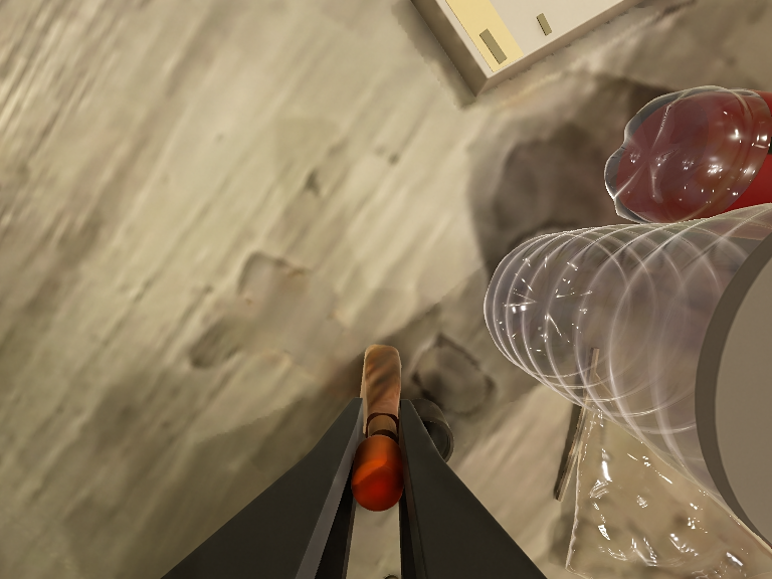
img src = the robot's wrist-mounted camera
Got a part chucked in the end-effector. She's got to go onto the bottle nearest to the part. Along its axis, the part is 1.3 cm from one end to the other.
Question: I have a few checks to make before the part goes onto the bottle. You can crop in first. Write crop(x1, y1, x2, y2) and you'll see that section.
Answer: crop(290, 370, 440, 520)
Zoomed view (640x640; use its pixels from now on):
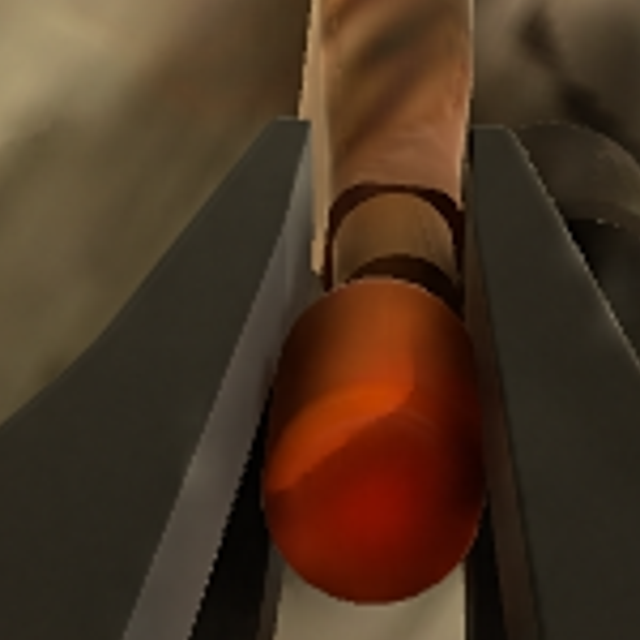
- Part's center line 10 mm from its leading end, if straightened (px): (383, 477)
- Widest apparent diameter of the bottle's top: 132 px
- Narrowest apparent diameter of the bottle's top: 126 px
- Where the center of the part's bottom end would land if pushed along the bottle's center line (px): (374, 274)
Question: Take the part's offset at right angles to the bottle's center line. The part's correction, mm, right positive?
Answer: 1 mm
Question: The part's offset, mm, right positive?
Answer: -1 mm
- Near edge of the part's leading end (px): (373, 269)
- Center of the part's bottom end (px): (378, 370)
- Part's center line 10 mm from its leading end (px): (374, 467)
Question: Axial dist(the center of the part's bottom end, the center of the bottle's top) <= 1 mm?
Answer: No
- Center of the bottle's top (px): (397, 318)
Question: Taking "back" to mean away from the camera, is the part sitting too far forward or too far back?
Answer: too far forward
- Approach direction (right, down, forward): [-0.05, -0.08, 1.00]
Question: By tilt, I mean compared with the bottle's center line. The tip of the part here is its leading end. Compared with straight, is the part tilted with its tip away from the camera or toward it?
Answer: It's tilted with its tip away from the camera.
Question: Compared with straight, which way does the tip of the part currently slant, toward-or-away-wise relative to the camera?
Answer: Away from the camera
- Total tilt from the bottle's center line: 4 degrees
